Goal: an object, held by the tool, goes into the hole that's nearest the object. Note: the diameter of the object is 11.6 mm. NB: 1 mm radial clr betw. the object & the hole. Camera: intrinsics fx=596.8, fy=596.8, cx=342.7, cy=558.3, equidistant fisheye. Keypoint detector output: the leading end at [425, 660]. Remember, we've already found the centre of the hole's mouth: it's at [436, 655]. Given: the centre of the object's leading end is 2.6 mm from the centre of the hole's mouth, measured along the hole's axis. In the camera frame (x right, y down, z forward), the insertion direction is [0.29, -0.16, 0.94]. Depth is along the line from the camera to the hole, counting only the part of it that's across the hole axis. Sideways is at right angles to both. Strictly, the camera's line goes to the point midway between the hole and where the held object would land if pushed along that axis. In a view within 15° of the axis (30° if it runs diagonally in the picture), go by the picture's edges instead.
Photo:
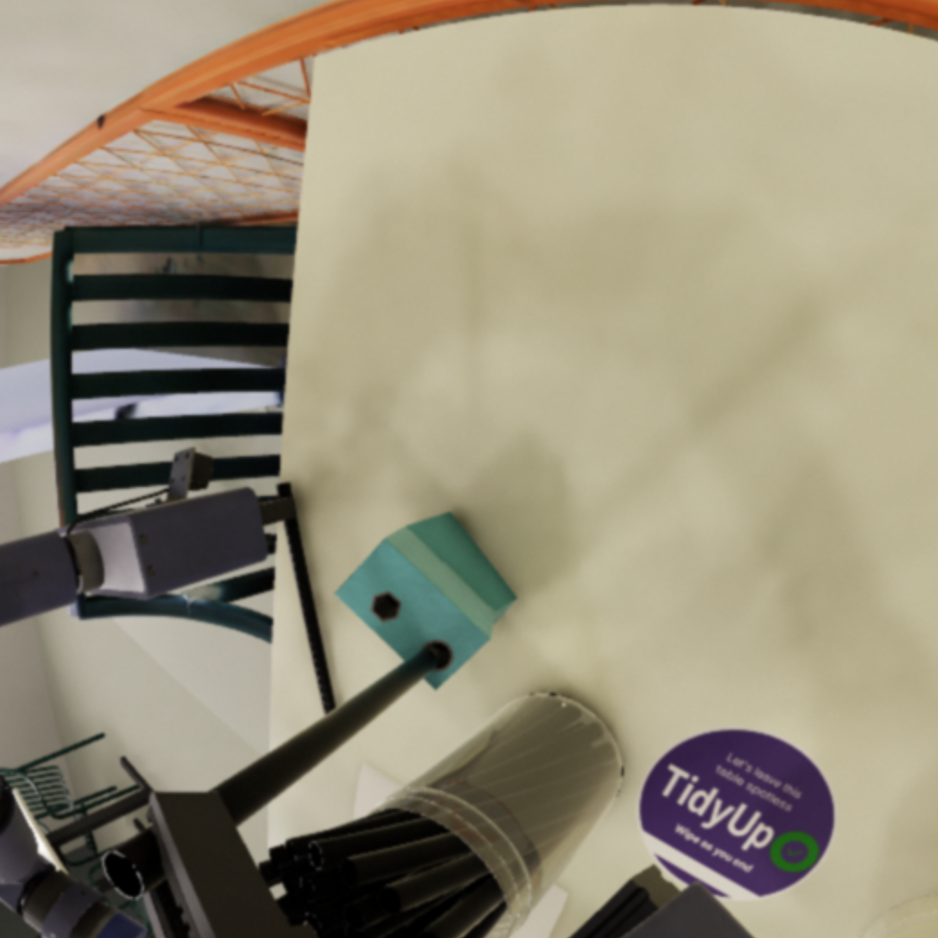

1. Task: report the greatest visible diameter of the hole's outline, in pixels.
28 px
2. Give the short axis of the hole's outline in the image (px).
26 px
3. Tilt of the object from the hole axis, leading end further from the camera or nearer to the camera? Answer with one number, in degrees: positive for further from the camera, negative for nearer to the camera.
0.8
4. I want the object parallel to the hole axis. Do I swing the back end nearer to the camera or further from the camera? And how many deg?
further, 0.8°
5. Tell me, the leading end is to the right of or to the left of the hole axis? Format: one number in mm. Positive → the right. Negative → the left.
-4
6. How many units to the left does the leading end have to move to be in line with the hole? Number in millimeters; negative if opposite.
-4
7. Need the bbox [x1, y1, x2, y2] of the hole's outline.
[423, 642, 450, 668]
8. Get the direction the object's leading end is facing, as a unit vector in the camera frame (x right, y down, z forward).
[0.43, -0.08, 0.90]
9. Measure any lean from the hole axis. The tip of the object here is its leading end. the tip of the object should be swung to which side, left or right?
left
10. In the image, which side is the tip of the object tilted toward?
Right
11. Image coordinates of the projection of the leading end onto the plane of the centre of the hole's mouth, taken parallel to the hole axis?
[426, 659]
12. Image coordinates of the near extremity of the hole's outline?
[442, 643]
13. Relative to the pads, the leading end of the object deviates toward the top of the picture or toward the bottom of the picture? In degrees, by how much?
down, 0.9°
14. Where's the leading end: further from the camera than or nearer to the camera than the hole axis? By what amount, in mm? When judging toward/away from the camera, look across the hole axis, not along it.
further, 4 mm
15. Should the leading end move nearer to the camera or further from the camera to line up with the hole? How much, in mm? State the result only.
nearer, 4 mm
